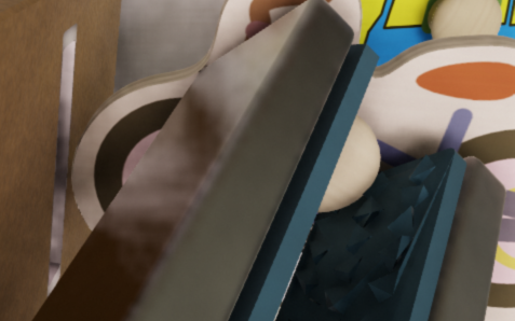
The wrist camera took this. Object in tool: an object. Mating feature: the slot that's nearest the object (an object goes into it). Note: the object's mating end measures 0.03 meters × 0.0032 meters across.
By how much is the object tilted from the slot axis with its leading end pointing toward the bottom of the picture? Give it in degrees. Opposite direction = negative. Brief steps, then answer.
Leading end at (73, 165)
50 mm back along its center line: (461, 231)
If it were straight, that would be at (464, 225)
The difference has a component of 6.2 px toward the bottom of the picture
At about 8.03 px/mm, that's 6.2 / 8.03 = 0.8 mm
Its tail end leans asin(0.8 / 50) = 1° that way, so its leading end points toward the top of the picture
So: -1
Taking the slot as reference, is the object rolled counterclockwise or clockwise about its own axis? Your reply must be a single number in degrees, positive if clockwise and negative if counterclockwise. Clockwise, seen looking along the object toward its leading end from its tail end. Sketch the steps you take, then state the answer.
Across its leading end, its midline runs from (71, 205) to (76, 122)
Matched to the slot, that would run from (69, 209) to (78, 119)
So it's rolled about 9° counterclockwise
So: -9
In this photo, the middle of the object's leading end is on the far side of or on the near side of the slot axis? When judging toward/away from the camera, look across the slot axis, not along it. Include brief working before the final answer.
Leading end at (73, 165), slot at (61, 166)
Gap along the axis ≈ 1.3 mm
Pushed straight in, it lands at (64, 164)
Its miss has a component of 2.8 px to the far side
Scale that way ≈ 1.56 px/mm
Offset = 2.8 / 1.56 = 1.8 mm
So: Far side
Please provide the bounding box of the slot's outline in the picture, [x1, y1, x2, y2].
[48, 38, 75, 287]
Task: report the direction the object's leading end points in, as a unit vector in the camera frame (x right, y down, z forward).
[-0.98, -0.16, 0.16]
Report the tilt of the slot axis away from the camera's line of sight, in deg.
78°
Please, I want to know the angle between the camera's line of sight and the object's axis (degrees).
79°
